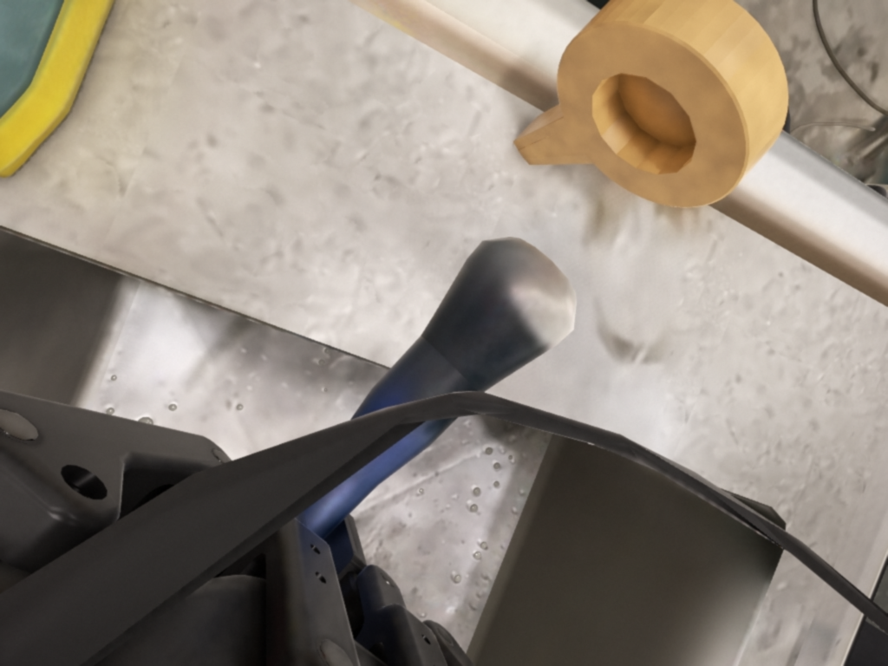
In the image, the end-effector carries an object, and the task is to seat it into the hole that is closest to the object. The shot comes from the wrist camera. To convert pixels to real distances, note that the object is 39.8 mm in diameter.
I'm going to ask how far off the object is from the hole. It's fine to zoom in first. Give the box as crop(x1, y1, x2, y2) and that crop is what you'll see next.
crop(320, 0, 810, 490)
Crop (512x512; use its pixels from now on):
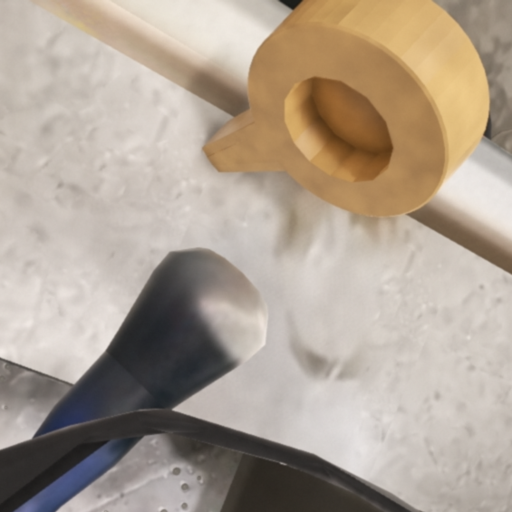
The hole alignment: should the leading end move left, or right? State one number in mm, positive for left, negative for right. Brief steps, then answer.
Leading end at [230, 283], hole at [334, 133]
Gap along the axis ≈ 62.9 mm
Pushed straight in, it lands at [363, 139]
Its miss has a component of 25.1 px right
Scale that way ≈ 3.12 px/mm
Offset = 25.1 / 3.12 = 8.0 mm
=> 8.0
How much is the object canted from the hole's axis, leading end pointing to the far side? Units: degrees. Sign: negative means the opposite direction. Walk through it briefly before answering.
If it were straight, the object would be seen about 72° from end-on
It's seen about 73° from end-on
Its tail end leans 73 - 72 = 1° to the far side, so its leading end points to the near side
=> -1
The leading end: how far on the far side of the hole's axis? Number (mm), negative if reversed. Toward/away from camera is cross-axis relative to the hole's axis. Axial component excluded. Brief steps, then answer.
Leading end at [230, 283], hole at [334, 133]
Gap along the axis ≈ 62.9 mm
Pushed straight in, it lands at [363, 139]
Its miss has a component of 14.0 px to the near side
Scale that way ≈ 2.15 px/mm
Offset = 14.0 / 2.15 = 6.5 mm
=> -6.5
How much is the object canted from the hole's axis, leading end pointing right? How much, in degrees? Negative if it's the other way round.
2
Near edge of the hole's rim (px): [366, 96]
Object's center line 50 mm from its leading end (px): [114, 401]
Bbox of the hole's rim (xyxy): [284, 76, 392, 181]
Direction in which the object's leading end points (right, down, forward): [0.70, -0.71, 0.06]
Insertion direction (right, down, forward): [0.68, -0.73, 0.10]
